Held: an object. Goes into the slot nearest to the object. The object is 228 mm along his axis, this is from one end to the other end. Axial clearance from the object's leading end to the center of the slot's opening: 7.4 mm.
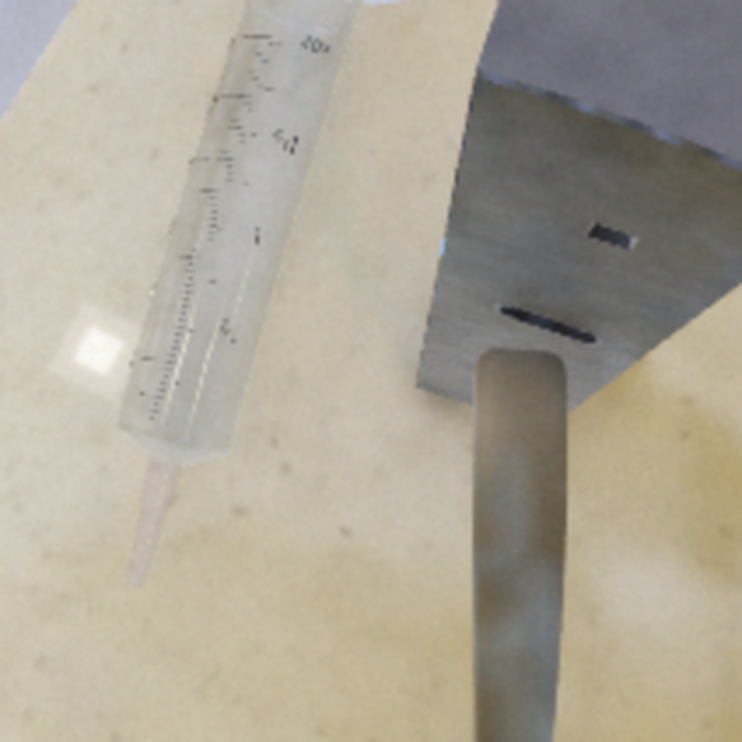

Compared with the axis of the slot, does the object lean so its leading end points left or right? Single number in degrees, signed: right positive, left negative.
-16
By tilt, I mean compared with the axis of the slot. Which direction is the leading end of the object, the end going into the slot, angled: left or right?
left
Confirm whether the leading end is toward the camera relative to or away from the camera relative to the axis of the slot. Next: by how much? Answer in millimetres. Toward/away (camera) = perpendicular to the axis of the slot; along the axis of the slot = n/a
Can't tell exactly from this view: somewhere between 11.0 mm toward and 0.0 mm. I'd look again from closer, or from another side.
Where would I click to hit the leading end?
[520, 350]
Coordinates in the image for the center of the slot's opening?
[548, 324]
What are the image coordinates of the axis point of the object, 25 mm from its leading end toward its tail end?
[519, 504]
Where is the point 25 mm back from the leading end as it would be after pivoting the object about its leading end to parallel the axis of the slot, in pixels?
[473, 498]
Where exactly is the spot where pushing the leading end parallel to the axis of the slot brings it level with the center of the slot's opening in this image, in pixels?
[534, 307]
